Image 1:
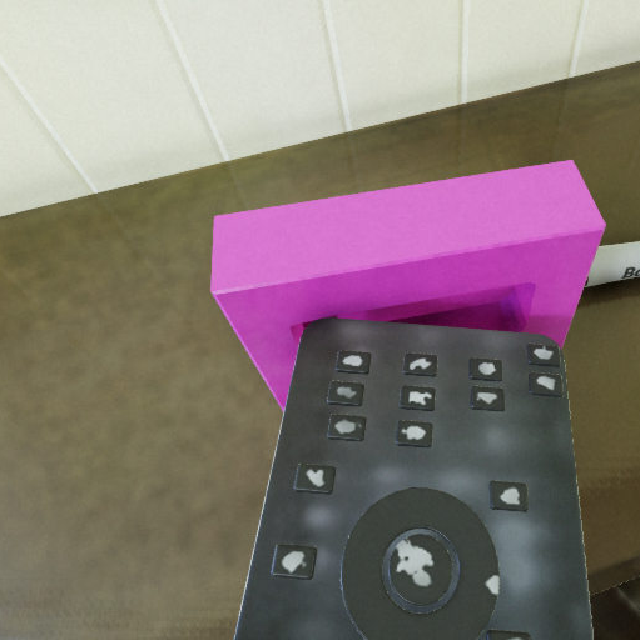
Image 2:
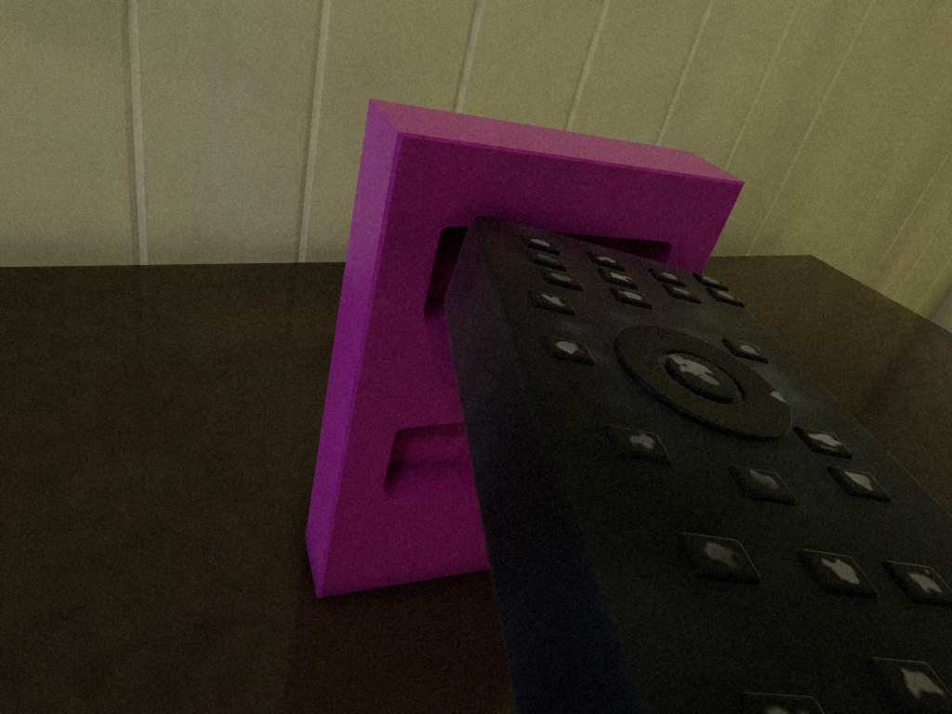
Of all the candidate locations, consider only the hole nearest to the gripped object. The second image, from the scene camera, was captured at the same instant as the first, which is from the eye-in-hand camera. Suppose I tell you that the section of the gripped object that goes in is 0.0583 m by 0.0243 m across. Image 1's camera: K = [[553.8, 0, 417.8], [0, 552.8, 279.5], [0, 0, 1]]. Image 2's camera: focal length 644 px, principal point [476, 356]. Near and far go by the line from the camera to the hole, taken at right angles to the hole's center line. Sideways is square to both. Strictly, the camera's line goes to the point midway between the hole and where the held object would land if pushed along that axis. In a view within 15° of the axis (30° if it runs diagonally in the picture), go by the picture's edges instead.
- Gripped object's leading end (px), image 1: [430, 347]
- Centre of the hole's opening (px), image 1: [416, 329]
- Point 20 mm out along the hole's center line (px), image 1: [432, 402]
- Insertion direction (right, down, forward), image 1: [-0.18, -0.79, 0.58]
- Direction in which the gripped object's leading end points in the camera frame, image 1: [0.06, -0.80, 0.59]
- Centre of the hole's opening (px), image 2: [552, 284]
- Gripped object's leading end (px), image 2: [579, 289]
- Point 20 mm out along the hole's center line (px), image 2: [595, 332]
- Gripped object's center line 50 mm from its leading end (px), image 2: [665, 439]
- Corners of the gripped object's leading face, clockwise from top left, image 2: [479, 209], [709, 273], [663, 356], [446, 305]
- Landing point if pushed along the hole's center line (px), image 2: [564, 273]
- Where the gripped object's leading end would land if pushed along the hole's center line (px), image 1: [425, 322]
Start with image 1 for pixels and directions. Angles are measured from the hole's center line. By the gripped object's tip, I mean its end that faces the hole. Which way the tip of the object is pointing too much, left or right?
It points too much to the right.
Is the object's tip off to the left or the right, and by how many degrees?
The right, 14°
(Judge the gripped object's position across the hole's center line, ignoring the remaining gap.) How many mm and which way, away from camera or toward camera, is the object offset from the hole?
2.7 mm toward the camera.
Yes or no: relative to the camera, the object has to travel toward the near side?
No
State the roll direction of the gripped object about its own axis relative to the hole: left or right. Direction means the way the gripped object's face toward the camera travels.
Right
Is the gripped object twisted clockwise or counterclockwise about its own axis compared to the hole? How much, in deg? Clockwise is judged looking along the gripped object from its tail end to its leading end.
Clockwise, 5°
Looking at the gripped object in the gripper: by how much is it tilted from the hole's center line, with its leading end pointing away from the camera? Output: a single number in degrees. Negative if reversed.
2
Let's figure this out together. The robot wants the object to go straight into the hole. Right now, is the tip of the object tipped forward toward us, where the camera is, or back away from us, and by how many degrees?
Back away from us, 2 degrees.
